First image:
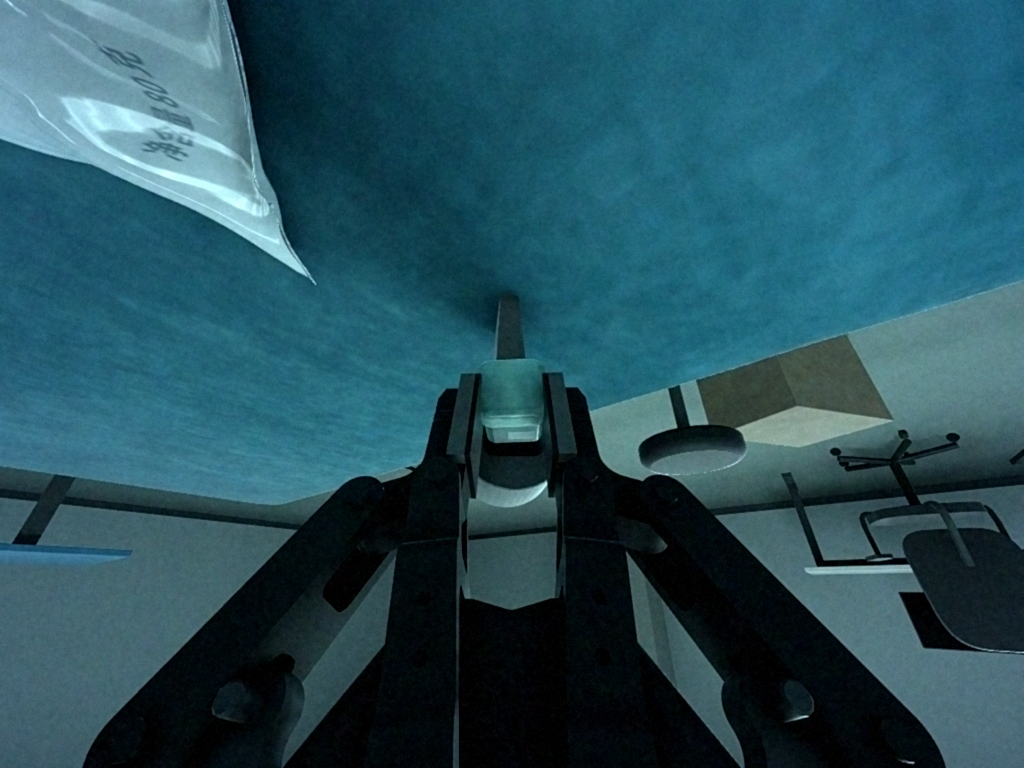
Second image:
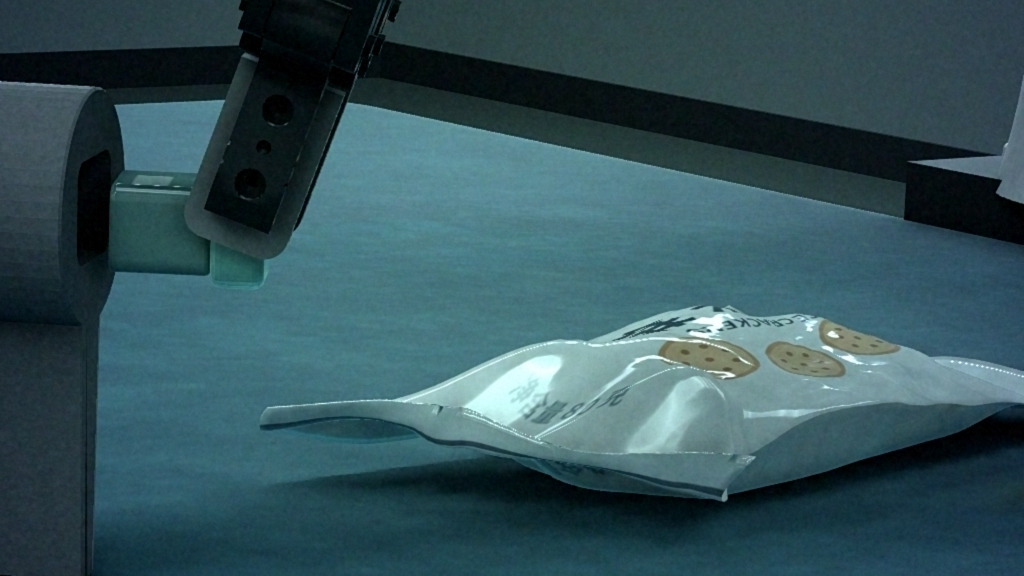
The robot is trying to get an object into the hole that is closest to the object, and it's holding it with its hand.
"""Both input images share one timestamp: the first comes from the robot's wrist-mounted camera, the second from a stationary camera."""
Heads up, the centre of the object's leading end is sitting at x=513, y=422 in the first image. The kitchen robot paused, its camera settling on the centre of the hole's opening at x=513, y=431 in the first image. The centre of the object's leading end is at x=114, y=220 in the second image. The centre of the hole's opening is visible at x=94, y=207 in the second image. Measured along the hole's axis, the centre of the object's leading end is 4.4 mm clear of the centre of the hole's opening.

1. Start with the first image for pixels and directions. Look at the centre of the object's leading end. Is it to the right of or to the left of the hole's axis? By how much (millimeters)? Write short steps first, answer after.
Leading end at x=513, y=422, hole at x=513, y=431
Gap along the axis ≈ 4.4 mm
Pushed straight in, it lands at x=512, y=426
Its miss has a component of 2.4 px to the left
Scale that way ≈ 2.3 px/mm
Offset = 2.4 / 2.3 = 1.0 mm
Answer: 1.0 mm left
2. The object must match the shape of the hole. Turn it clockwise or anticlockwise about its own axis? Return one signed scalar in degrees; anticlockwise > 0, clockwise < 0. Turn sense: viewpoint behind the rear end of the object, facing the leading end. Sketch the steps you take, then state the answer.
Across its leading end, its midline runs from x=487, y=423 to x=540, y=421
Matched to the hole, that would run from x=487, y=423 to x=540, y=421
So it's rolled about 0°
Answer: 0
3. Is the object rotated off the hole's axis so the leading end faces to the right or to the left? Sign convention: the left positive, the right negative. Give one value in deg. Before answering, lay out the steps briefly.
Leading end at x=513, y=422
30 mm back along its center line: x=511, y=388
If it were straight, that would be at x=523, y=388
The difference has a component of 12.1 px to the left
At about 2.82 px/mm, that's 12.1 / 2.82 = 4.3 mm
Its rear end leans asin(4.3 / 30) = 8° that way, so its leading end points to the right
Answer: -8
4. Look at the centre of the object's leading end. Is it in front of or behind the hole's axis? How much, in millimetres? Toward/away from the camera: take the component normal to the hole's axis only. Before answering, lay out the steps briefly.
The first image: leading end at x=513, y=422, hole at x=513, y=431
The second image: leading end at x=114, y=220, hole at x=94, y=207
Let g be the gap along the axis, d the offset away from the first image's camera, and s the offset to the right in the first image
s ≈ -1.1 mm
In the first image it looks 3.8 mm out along the axis: 0.39 g + 0.92 d + 0.01 s = 3.8
In the second image it looks 4.4 mm out along the axis: 0.97 g - 0.03 d - 0.26 s = 4.4
Solving: g = 4.3 mm, d = 2.3 mm
Answer: 2.3 mm behind
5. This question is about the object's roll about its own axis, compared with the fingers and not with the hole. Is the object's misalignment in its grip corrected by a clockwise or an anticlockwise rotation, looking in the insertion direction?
Clockwise
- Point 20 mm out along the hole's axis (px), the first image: x=519, y=412
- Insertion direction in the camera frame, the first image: [-0.12, 0.49, 0.87]
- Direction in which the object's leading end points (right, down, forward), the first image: [0.03, 0.50, 0.87]
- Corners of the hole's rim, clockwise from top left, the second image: x=77, y=165, x=111, y=146, x=109, y=248, x=76, y=269
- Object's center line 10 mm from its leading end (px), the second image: x=163, y=222
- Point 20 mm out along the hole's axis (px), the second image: x=188, y=213
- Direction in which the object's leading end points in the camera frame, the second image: [-1.00, -0.05, 0.01]
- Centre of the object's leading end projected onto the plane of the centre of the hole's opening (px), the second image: x=94, y=218
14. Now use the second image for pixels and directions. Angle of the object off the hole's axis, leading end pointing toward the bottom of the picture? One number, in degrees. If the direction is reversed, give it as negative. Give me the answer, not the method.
1
